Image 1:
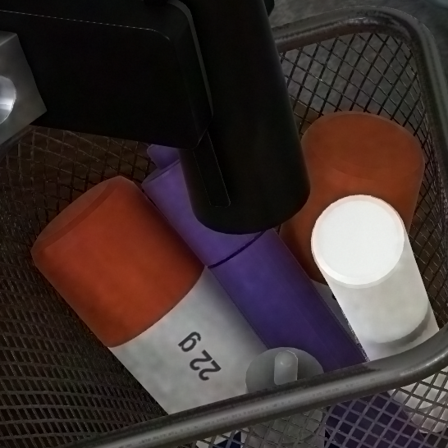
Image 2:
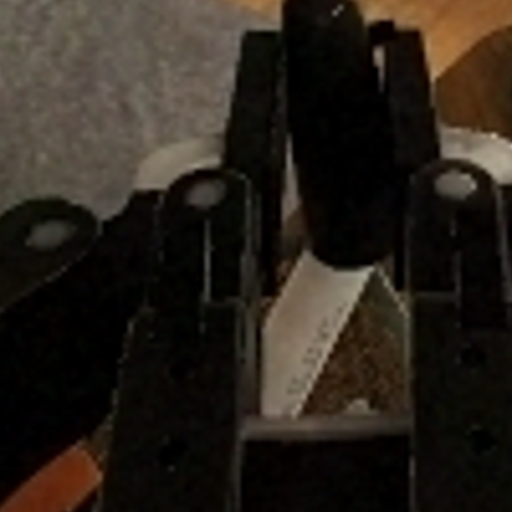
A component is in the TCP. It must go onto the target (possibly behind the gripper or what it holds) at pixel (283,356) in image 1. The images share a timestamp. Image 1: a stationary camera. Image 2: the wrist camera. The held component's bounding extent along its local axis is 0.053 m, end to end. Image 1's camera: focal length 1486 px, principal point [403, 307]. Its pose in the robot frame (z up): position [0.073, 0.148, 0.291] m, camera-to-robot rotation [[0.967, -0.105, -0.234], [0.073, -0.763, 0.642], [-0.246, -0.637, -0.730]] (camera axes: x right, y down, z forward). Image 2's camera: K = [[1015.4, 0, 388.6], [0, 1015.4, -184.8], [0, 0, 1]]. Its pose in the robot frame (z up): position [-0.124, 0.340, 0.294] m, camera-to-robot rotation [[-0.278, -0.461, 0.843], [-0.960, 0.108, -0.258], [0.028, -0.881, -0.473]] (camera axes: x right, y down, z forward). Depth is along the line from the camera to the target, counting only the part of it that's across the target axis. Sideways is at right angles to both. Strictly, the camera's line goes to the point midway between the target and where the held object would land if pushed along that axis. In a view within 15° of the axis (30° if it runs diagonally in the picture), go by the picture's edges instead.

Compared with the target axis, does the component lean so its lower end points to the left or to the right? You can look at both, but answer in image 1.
Left
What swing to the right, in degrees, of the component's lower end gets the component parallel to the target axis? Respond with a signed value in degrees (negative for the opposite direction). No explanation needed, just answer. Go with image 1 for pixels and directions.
9
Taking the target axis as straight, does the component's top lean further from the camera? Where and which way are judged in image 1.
Yes
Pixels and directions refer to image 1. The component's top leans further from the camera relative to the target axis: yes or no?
Yes
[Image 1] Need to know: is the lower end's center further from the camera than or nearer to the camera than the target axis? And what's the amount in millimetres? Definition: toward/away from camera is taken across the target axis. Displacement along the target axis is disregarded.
4.4 mm nearer
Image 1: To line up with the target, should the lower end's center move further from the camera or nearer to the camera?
Further
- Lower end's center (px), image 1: [251, 196]
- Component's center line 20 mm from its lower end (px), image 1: [224, 88]
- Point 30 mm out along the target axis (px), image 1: [225, 241]
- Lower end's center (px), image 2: [355, 229]
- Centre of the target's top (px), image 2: [358, 406]
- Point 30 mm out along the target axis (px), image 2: [360, 304]
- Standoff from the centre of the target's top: 40.1 mm
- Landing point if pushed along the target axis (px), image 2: [353, 367]
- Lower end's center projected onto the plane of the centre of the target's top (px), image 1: [325, 356]
